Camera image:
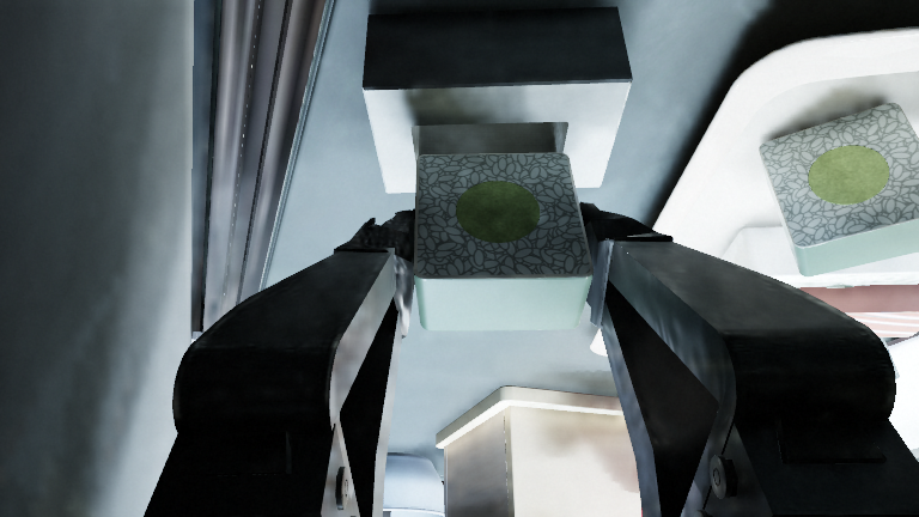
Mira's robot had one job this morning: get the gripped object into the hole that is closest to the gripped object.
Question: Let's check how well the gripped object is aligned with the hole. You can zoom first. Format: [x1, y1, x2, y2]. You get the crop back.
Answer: [410, 110, 690, 390]
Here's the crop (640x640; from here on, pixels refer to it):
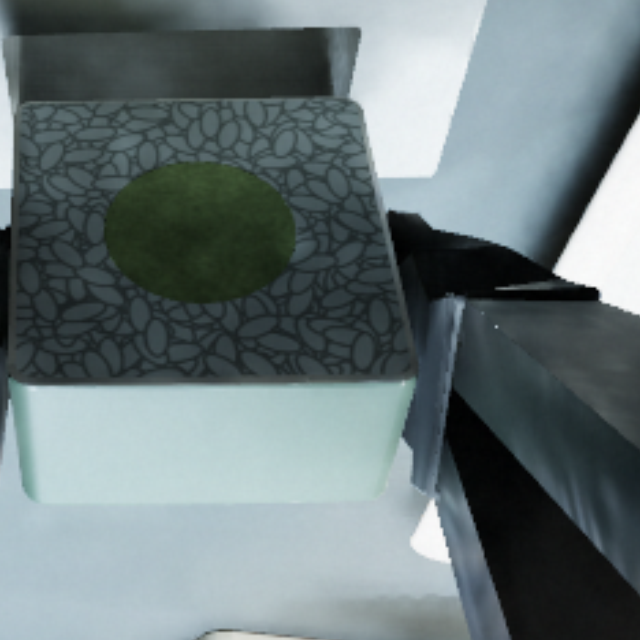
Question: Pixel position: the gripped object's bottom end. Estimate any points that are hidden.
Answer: (185, 162)
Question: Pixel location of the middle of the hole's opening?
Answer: (179, 98)
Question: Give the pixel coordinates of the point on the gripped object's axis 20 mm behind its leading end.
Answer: (193, 304)
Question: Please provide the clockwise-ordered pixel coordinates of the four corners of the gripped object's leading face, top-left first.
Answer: (14, 98), (361, 92), (339, 220), (26, 225)
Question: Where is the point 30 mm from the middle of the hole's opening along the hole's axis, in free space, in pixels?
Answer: (191, 330)
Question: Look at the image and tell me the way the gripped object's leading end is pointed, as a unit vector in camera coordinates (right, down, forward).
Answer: [-0.01, -0.80, 0.60]
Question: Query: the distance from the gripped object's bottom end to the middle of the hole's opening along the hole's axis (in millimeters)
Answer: 8 mm
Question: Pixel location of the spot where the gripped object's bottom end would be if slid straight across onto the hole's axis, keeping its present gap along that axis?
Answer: (182, 153)
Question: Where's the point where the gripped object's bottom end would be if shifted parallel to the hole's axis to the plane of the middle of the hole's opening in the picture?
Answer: (182, 108)
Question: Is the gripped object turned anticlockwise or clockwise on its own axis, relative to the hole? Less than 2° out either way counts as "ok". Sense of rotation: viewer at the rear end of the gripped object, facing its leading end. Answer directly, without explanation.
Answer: ok
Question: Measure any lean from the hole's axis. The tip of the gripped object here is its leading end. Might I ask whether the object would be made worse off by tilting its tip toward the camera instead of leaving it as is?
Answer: No
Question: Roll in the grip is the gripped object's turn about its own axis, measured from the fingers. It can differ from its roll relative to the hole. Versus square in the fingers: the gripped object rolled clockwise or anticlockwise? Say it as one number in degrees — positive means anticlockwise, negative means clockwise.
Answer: +0.2
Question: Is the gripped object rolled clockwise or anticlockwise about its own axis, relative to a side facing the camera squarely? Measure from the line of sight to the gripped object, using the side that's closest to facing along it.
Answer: clockwise
